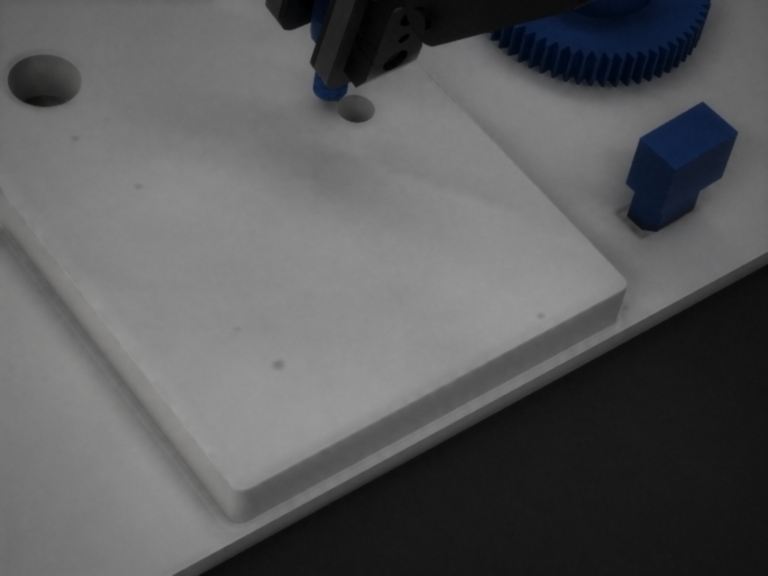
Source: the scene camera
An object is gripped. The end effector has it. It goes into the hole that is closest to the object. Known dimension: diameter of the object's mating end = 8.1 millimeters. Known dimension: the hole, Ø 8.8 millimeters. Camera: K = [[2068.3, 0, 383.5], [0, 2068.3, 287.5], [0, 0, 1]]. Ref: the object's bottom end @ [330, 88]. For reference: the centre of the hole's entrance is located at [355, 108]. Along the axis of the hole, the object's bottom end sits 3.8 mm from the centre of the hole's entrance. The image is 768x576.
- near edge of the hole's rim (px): [353, 121]
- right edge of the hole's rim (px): [374, 110]
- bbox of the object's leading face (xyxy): [312, 74, 347, 102]
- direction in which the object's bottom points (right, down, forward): [-0.11, 0.52, 0.85]
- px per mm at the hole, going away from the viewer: 3.1
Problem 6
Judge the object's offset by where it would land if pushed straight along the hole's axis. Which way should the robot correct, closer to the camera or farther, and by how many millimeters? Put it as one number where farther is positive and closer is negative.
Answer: -1.6 mm
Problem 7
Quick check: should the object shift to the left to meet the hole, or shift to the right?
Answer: It should shift to the right.
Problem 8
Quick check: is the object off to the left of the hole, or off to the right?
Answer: It's off to the left.
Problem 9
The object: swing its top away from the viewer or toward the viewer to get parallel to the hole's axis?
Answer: away
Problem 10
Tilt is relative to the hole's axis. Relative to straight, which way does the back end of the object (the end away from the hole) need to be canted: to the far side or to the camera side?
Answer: Far side
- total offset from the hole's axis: 6.8 mm
